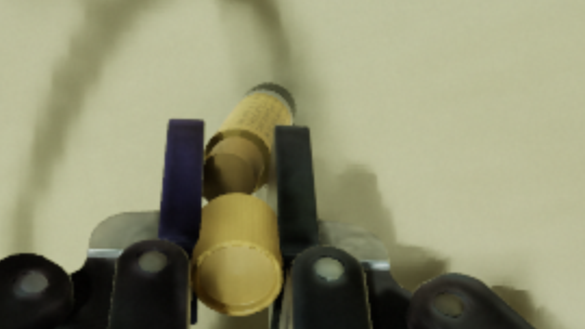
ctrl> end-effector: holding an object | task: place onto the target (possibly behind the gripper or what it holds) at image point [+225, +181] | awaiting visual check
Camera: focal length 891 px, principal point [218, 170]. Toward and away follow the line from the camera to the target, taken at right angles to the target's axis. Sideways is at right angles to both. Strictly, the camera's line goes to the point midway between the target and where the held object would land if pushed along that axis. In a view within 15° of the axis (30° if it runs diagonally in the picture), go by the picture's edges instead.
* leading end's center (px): [236, 228]
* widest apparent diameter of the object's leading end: 86 px
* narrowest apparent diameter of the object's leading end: 71 px
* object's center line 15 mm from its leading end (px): [236, 279]
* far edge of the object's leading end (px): [217, 259]
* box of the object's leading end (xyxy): [194, 192, 279, 263]
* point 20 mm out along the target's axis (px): [205, 214]
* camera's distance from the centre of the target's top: 17.5 cm
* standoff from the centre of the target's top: 16 mm
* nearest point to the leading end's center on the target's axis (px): [209, 207]
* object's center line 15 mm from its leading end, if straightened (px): [221, 259]
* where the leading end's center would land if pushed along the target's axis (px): [250, 200]

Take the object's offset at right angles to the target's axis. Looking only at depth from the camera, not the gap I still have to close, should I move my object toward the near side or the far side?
Toward the near side.

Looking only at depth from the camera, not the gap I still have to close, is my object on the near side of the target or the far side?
It's on the far side.

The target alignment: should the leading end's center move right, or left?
left

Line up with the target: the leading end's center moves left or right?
left

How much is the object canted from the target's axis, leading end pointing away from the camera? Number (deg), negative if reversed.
-8

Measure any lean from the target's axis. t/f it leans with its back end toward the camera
false

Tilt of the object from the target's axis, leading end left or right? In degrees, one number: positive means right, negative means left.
-14

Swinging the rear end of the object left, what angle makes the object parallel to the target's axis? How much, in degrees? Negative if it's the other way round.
14
